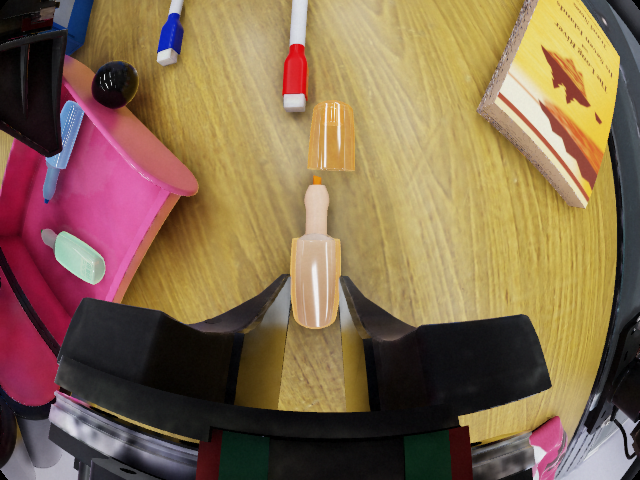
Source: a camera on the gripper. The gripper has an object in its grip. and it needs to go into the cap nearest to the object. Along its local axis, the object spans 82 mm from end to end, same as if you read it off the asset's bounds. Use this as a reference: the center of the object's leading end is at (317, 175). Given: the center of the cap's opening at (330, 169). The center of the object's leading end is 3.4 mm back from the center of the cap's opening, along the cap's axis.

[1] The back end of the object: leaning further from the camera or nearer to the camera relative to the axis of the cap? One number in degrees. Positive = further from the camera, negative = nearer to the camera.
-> -5
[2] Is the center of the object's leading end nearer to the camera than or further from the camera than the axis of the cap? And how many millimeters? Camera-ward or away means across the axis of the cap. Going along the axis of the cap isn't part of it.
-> Can't tell exactly from this view: probably between 22.0 mm nearer and 6.0 mm further. I'd look again from closer, or from another side.
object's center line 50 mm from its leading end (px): (315, 269)
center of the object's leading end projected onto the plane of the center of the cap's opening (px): (317, 168)
